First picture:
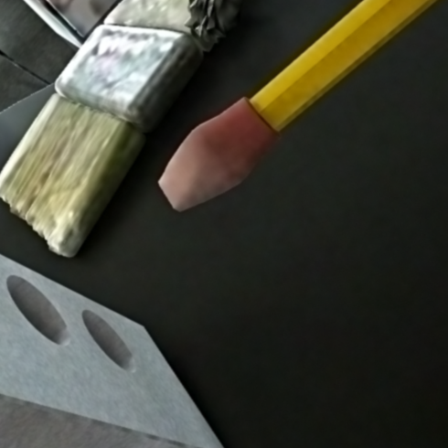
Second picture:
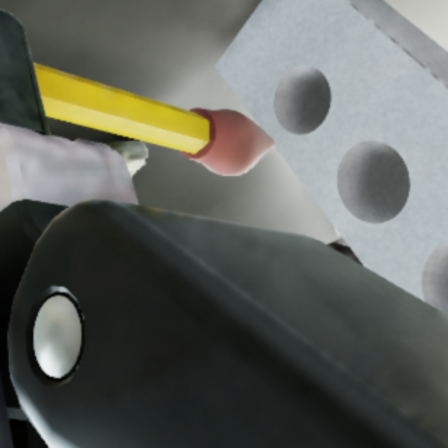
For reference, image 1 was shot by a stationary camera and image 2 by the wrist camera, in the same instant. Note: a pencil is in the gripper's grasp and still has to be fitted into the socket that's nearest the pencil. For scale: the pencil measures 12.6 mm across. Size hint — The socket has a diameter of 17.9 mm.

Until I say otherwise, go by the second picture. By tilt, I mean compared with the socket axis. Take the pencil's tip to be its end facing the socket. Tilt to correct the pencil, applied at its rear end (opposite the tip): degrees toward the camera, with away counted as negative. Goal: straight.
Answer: -9°
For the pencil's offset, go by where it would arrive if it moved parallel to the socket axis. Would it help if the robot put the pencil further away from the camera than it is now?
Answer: No
